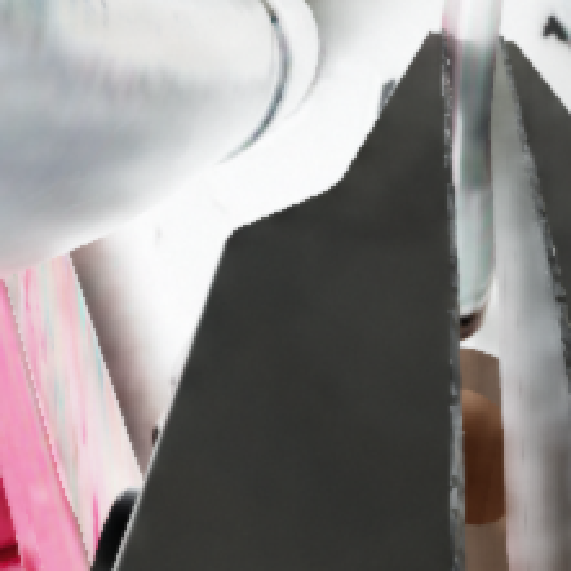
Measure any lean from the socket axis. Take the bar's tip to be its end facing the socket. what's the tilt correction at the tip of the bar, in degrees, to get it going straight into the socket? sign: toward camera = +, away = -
-9.9°
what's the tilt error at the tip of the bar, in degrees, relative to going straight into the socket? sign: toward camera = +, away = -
+9.9°
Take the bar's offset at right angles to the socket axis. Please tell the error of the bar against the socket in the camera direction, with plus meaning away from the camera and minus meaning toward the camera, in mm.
+9.7 mm
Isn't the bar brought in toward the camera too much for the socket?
No
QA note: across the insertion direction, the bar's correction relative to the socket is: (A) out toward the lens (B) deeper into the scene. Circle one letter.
A
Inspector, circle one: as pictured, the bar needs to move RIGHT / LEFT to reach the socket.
Right
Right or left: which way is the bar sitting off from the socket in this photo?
left
